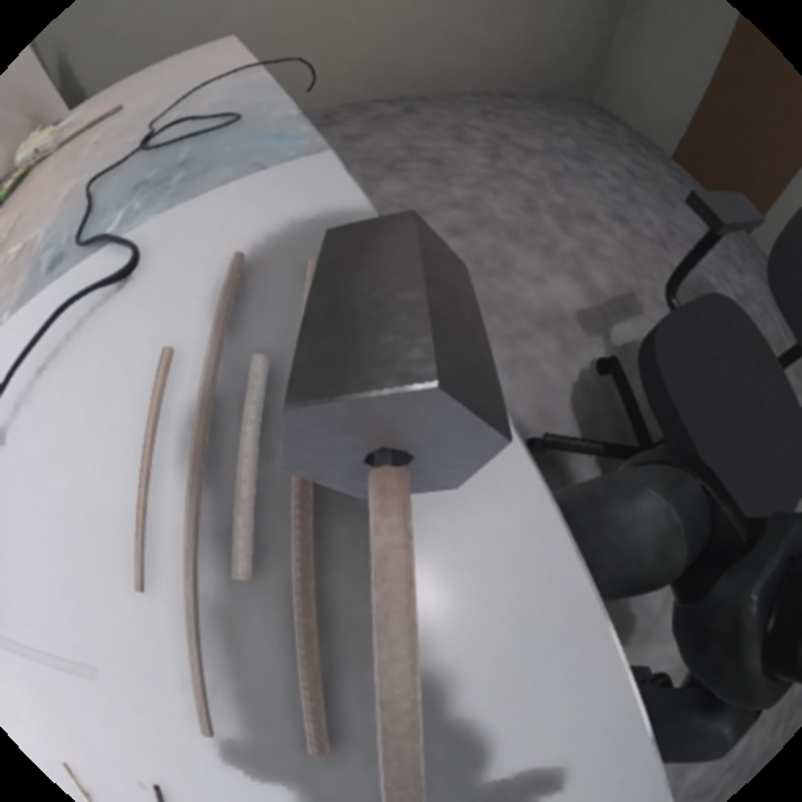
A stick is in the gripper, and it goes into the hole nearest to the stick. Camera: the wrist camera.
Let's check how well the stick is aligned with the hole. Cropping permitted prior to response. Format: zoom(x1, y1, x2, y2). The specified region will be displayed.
zoom(310, 420, 500, 610)
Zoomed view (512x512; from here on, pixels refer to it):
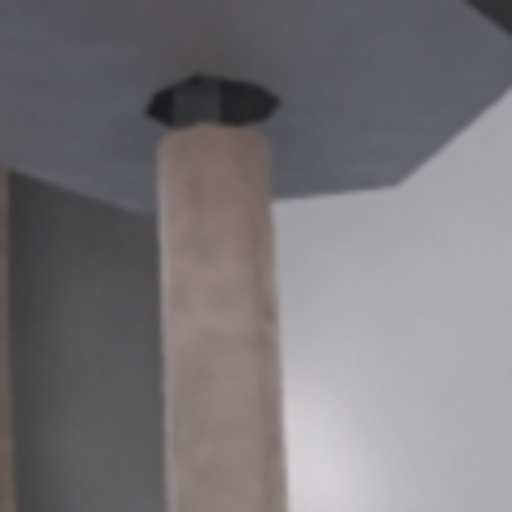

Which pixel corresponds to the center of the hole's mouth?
x=213, y=106

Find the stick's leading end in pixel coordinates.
x=210, y=140

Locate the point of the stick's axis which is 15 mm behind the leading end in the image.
x=219, y=372

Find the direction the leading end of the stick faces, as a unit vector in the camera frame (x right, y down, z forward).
[-0.04, -0.87, 0.49]

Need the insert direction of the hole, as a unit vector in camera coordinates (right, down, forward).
[-0.03, -0.81, 0.58]

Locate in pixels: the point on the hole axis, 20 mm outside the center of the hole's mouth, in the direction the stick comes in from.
x=220, y=413

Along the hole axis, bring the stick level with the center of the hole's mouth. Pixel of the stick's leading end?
x=210, y=109

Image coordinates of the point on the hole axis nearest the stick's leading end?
x=214, y=137

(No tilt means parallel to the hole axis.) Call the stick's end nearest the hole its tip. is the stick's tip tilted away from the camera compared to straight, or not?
no

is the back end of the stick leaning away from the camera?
yes
